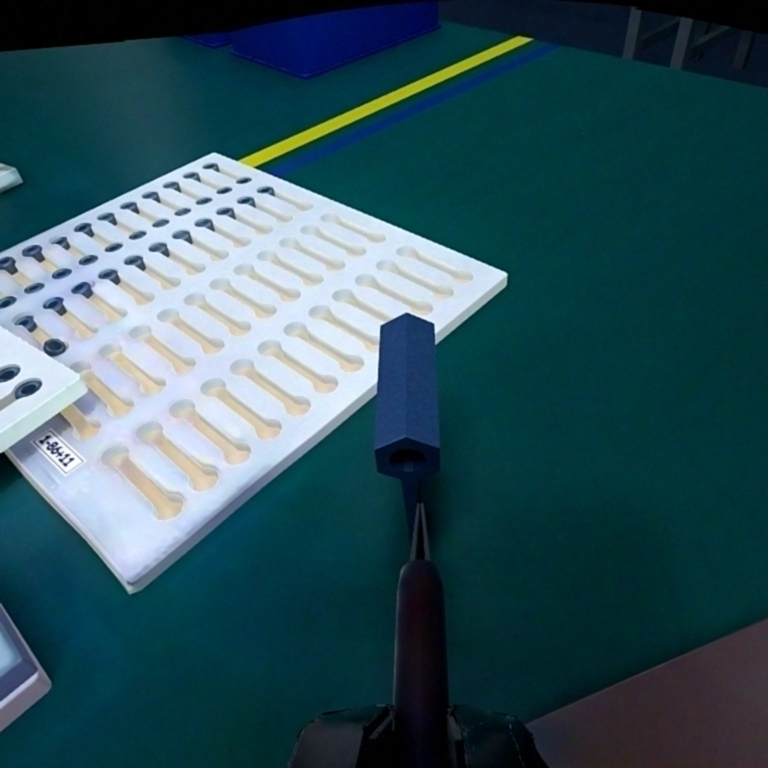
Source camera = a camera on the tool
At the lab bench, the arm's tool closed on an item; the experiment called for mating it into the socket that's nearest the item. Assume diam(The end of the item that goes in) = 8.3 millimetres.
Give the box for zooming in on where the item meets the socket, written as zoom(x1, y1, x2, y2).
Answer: zoom(290, 380, 530, 620)
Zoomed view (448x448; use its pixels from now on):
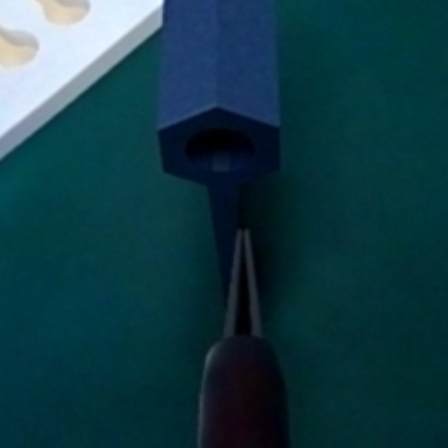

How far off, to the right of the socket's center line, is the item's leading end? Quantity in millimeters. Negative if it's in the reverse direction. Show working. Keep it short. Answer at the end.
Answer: Leading end at [243, 232], socket at [219, 150]
Gap along the axis ≈ 13.2 mm
Pushed straight in, it lands at [242, 147]
Its miss has a component of 22.5 px to the right
Scale that way ≈ 7.57 px/mm
Offset = 22.5 / 7.57 = 3.0 mm
=> +3.0

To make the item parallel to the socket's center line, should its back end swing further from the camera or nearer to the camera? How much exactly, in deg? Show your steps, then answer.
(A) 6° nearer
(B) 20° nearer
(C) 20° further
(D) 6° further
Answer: If it were straight, the item would be seen about 56° from end-on
It's seen about 36° from end-on
Its back end leans 56 - 36 = 20° nearer to the camera, so its leading end points further from the camera
=> C

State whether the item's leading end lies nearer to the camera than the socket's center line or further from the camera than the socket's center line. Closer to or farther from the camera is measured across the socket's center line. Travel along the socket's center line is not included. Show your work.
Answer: Leading end at [243, 232], socket at [219, 150]
Gap along the axis ≈ 13.2 mm
Pushed straight in, it lands at [242, 147]
Its miss has a component of 2.9 px nearer to the camera
Scale that way ≈ 4.68 px/mm
Offset = 2.9 / 4.68 = 0.6 mm
=> Nearer

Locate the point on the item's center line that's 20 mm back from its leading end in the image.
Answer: [243, 344]

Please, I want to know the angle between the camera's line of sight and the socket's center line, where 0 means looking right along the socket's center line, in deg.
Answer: 52

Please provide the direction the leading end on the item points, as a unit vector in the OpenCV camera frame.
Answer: [0.05, -0.43, 0.90]

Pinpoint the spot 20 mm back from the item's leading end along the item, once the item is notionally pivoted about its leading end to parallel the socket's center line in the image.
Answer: [245, 383]
